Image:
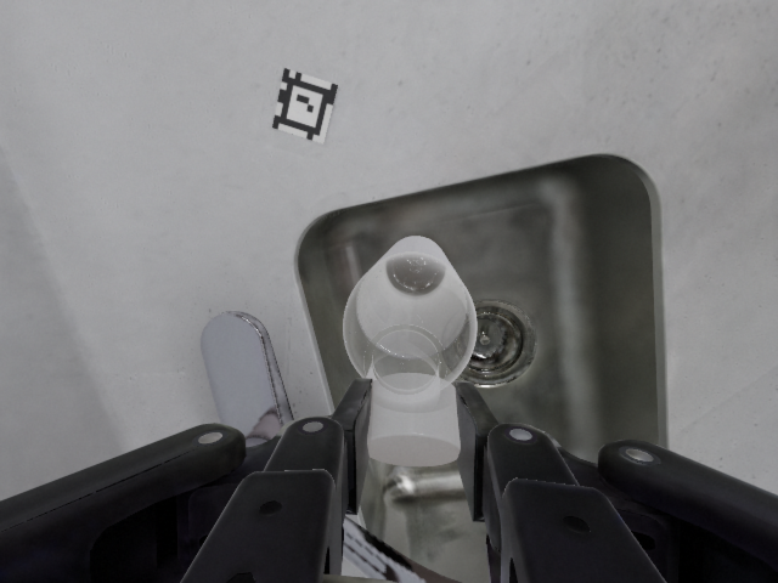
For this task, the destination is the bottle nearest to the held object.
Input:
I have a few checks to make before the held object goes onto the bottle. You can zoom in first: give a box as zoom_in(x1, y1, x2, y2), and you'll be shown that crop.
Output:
zoom_in(320, 290, 540, 510)
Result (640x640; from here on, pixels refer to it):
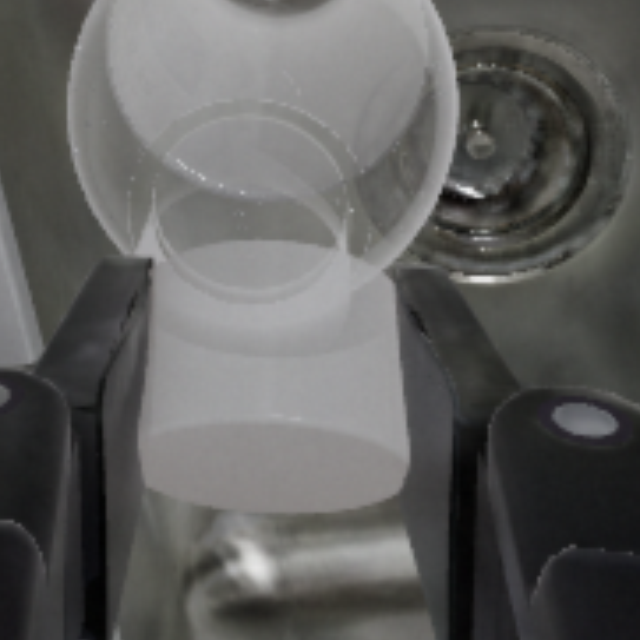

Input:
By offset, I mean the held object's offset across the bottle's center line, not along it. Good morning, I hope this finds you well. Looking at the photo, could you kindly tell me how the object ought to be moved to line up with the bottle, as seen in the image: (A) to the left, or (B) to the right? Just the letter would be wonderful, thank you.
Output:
A

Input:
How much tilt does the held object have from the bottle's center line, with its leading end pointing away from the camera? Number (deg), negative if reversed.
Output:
-34

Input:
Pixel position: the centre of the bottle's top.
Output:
[247, 219]

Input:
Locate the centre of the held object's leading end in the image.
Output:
[268, 304]

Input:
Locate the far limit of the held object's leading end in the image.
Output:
[259, 357]

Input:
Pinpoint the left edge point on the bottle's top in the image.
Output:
[125, 208]

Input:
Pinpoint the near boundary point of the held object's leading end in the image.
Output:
[279, 240]

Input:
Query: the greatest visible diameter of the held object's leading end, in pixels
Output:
264 px

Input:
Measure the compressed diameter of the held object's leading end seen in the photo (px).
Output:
117 px

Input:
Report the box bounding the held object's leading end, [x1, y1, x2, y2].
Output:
[137, 240, 401, 357]

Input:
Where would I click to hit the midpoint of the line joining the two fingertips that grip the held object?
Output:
[266, 341]

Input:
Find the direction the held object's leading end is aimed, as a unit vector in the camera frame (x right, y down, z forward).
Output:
[0.06, -0.73, 0.68]

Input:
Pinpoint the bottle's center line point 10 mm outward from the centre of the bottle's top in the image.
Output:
[244, 255]

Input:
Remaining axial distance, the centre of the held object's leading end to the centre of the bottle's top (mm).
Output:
21.0 mm

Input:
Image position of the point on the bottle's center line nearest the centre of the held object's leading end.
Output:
[239, 302]

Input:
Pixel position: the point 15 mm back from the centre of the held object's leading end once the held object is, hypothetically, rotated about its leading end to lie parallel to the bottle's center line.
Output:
[264, 387]

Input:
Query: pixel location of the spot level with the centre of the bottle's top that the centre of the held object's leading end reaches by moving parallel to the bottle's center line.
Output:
[272, 221]
